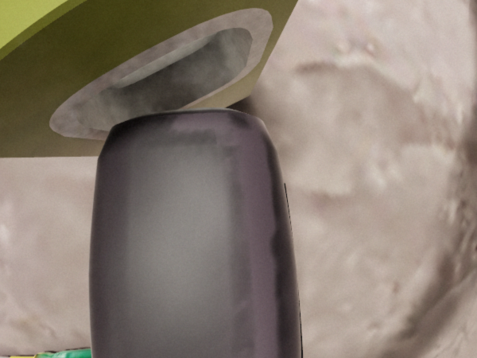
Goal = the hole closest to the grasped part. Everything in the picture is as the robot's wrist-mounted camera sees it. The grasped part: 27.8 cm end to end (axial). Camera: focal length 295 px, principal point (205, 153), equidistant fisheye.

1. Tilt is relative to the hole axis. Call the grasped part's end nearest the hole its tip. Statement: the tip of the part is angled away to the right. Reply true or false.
true
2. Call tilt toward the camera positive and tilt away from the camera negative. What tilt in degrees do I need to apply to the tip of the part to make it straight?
+12°
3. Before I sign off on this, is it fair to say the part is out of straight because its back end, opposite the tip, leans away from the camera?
No
